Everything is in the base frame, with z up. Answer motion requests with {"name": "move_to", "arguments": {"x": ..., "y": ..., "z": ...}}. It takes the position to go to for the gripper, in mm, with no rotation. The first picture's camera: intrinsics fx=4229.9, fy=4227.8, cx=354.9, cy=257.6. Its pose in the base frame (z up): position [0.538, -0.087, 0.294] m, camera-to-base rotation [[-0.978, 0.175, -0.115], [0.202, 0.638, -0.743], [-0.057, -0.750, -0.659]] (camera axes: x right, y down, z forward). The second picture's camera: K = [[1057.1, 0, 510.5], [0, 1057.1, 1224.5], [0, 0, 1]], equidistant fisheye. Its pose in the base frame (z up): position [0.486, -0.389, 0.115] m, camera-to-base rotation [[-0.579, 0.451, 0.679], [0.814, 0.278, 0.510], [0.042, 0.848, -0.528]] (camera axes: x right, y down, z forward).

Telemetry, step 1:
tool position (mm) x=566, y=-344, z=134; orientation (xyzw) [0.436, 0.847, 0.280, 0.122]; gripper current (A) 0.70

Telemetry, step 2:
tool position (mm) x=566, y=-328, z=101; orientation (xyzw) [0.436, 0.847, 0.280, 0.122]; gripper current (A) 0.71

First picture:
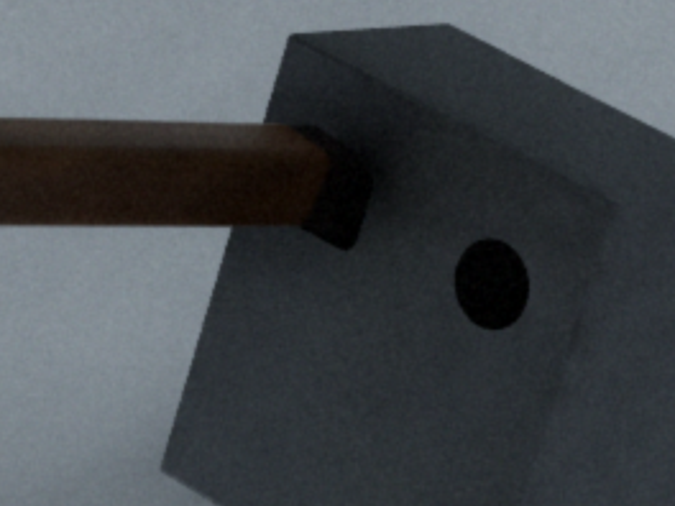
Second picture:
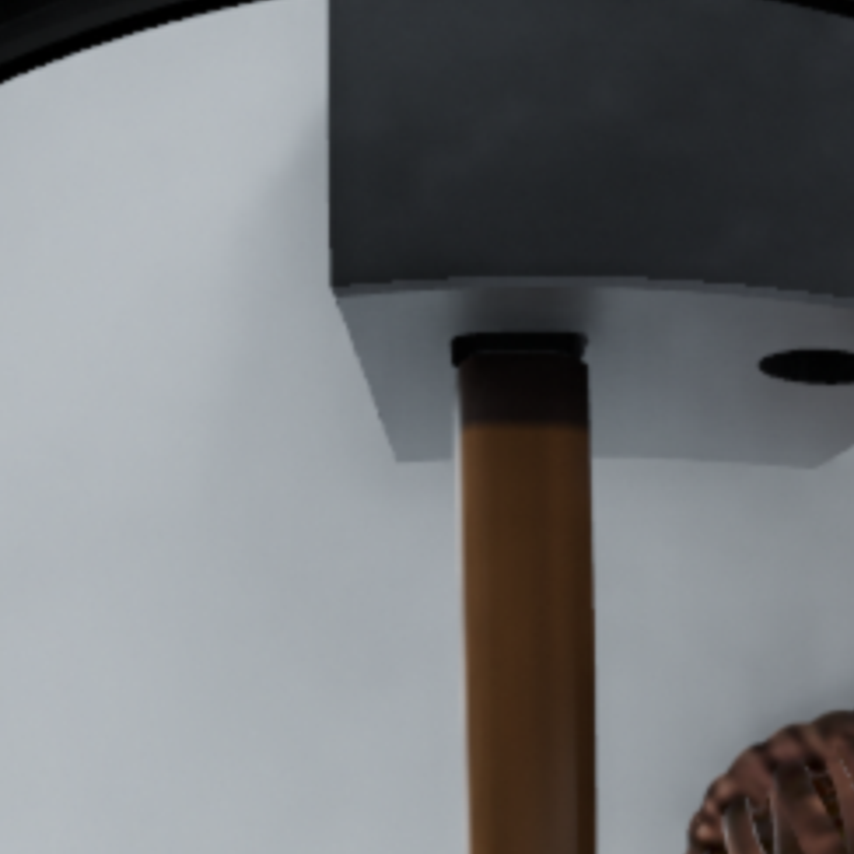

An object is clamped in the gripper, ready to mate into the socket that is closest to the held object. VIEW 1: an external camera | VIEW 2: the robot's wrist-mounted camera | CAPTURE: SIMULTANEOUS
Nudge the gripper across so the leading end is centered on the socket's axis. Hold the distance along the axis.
{"name": "move_to", "arguments": {"x": 567, "y": -327, "z": 99}}
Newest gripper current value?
0.71 A
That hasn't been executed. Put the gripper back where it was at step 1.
{"name": "move_to", "arguments": {"x": 566, "y": -344, "z": 134}}
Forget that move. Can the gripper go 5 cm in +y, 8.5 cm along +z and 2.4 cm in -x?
{"name": "move_to", "arguments": {"x": 542, "y": -278, "z": 186}}
